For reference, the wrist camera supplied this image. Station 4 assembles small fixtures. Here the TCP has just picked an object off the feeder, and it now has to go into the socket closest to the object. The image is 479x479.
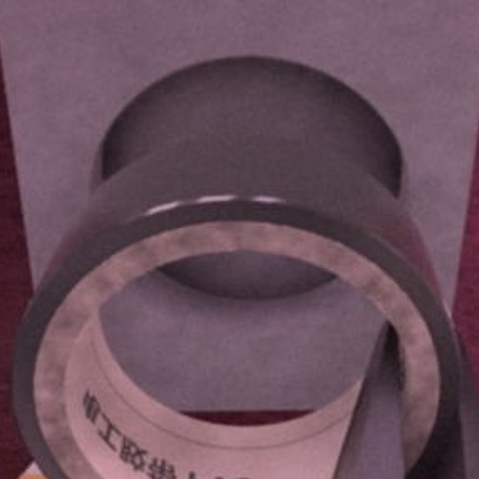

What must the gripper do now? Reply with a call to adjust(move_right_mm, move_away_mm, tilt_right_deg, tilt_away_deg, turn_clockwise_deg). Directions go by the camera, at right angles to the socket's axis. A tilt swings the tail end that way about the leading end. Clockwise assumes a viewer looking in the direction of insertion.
adjust(0.3, -0.7, 1, 3, 0)
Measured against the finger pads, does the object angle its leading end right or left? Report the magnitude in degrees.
Right, 0.1°
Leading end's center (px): (247, 311)
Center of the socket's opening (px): (253, 209)
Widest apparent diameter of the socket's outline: 322 px
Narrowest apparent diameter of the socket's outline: 281 px
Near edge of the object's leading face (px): (254, 131)
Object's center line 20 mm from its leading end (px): (242, 393)
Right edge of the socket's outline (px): (410, 216)
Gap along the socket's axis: 30.6 mm
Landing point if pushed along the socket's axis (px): (251, 212)
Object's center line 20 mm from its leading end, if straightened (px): (243, 400)
